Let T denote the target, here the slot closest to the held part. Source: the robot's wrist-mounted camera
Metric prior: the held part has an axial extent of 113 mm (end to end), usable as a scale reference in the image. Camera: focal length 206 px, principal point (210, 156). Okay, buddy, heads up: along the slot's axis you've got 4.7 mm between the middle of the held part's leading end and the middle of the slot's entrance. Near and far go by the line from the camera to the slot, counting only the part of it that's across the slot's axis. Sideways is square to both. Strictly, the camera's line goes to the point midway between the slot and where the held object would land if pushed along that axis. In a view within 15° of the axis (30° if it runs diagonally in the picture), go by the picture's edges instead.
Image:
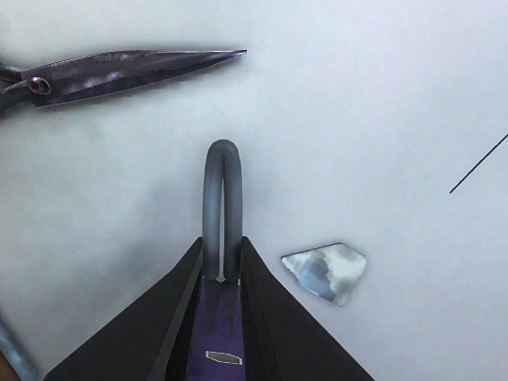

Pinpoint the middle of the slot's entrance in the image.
(224, 357)

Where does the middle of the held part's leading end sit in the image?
(220, 337)

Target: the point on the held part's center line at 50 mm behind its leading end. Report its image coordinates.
(221, 260)

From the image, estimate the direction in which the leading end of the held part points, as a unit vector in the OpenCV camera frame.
[0.00, 0.98, 0.21]

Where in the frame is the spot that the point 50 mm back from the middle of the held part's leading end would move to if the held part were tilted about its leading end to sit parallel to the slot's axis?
(246, 263)

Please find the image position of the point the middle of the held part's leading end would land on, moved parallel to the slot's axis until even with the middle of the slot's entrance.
(218, 343)

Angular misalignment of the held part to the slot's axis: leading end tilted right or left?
right

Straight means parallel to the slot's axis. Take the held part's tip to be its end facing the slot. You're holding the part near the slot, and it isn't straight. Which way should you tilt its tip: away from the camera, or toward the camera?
toward

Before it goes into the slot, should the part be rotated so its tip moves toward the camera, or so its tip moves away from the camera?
It should be rotated so its tip moves toward the camera.

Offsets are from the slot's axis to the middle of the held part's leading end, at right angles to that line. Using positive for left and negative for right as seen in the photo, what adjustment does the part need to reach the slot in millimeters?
-5.3 mm

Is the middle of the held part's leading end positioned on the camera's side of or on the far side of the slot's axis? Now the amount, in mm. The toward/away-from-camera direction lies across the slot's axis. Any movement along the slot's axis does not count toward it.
far side, 4.6 mm

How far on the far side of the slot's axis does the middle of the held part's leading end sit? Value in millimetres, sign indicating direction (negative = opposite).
+4.6
